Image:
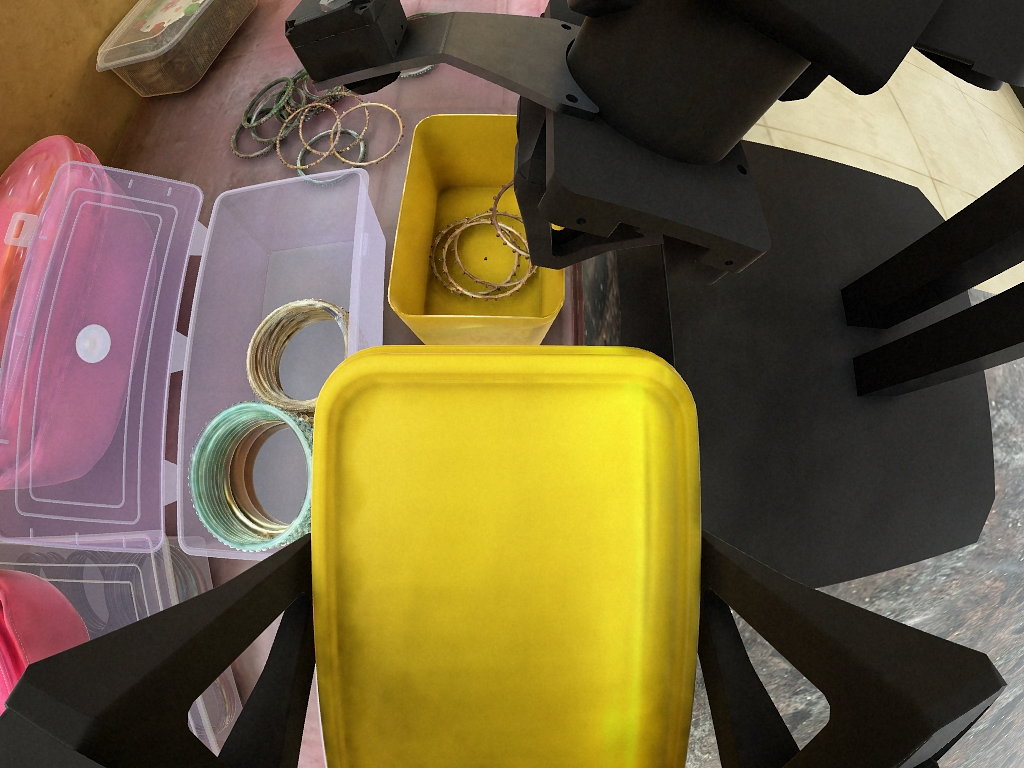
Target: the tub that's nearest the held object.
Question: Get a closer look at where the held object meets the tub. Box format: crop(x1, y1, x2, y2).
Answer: crop(270, 0, 830, 560)
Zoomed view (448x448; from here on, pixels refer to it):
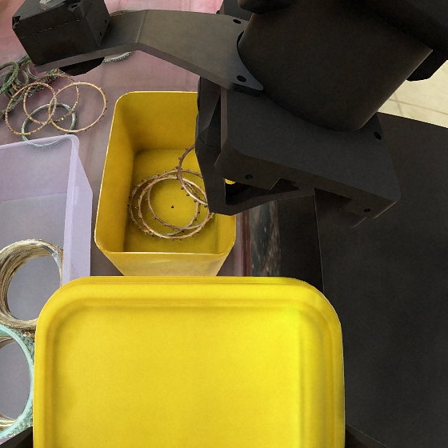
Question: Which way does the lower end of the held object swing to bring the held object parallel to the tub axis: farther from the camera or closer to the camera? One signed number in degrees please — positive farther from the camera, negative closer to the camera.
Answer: 5
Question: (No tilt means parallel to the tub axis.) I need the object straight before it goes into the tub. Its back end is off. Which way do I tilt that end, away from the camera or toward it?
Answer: Toward the camera.
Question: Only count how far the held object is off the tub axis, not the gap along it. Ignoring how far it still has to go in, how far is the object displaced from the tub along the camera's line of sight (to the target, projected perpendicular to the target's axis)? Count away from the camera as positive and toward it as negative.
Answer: -8.5 mm
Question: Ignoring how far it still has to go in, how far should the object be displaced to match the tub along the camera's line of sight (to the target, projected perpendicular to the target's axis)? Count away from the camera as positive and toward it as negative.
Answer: +8.5 mm
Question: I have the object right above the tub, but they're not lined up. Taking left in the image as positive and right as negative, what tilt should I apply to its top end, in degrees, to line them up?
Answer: 2°
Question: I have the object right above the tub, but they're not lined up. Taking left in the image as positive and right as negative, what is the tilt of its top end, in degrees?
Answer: -2°
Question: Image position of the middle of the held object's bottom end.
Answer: (222, 173)
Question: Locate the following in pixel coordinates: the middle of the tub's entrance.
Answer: (169, 162)
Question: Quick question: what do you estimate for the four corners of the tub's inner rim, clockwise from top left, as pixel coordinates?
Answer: (118, 93), (231, 95), (233, 256), (94, 252)
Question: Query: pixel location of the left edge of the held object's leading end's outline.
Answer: (175, 169)
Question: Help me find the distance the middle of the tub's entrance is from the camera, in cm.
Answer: 24.6 cm
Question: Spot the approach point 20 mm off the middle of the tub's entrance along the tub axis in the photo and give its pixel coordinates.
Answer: (167, 144)
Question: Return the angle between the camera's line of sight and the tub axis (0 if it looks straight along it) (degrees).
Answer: 34°
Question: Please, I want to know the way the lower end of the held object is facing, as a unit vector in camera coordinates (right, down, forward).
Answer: [-0.07, 0.29, 0.95]
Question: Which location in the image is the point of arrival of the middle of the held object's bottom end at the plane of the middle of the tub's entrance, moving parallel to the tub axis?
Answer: (222, 176)
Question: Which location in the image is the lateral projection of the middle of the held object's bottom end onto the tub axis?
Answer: (168, 158)
